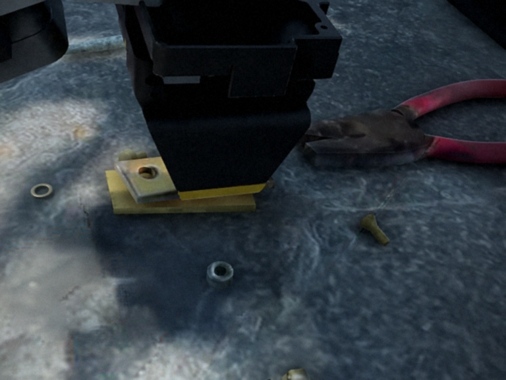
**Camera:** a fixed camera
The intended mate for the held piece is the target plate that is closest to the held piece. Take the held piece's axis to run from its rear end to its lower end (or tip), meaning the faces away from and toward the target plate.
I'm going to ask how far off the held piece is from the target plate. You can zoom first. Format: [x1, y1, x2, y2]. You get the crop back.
[10, 60, 320, 370]
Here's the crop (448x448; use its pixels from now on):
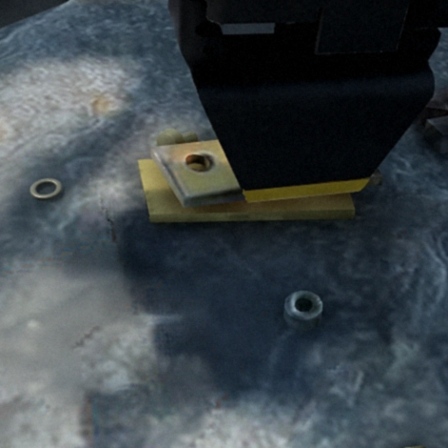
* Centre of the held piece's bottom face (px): (266, 170)
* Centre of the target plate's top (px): (244, 183)
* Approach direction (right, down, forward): [-0.09, 0.75, 0.65]
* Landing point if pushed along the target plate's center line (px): (266, 180)
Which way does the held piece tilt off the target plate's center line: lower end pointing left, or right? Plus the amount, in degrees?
1° left
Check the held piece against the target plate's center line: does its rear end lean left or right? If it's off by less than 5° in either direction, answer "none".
none
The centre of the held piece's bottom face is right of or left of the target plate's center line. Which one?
Right
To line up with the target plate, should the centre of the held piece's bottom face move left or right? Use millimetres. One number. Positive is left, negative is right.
7
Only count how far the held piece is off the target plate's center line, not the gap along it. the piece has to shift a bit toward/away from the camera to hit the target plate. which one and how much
toward, 1 mm
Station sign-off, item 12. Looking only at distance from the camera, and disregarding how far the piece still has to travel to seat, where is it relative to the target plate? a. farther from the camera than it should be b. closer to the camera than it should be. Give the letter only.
a
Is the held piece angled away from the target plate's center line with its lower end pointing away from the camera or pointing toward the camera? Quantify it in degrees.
0°
